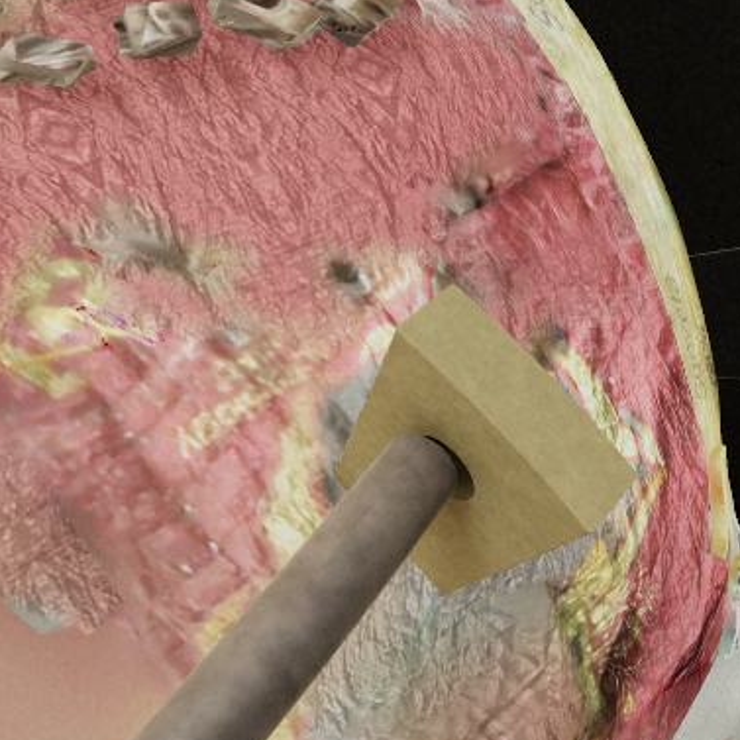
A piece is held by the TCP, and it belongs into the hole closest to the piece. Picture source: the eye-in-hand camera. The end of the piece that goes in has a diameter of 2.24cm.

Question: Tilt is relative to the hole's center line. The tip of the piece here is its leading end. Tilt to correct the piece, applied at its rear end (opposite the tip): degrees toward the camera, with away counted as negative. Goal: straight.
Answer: -15°

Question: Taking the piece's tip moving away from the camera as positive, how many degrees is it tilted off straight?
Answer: 15°

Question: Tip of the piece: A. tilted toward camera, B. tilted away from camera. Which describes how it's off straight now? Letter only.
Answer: B

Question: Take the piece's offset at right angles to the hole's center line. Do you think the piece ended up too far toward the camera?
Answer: Yes

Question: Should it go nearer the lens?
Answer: No

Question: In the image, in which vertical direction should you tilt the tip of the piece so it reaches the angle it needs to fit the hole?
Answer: Down

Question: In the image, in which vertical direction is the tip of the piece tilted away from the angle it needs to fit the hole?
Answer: Up

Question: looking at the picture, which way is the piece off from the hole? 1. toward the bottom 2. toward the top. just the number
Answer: 2

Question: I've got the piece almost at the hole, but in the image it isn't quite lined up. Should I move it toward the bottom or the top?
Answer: bottom
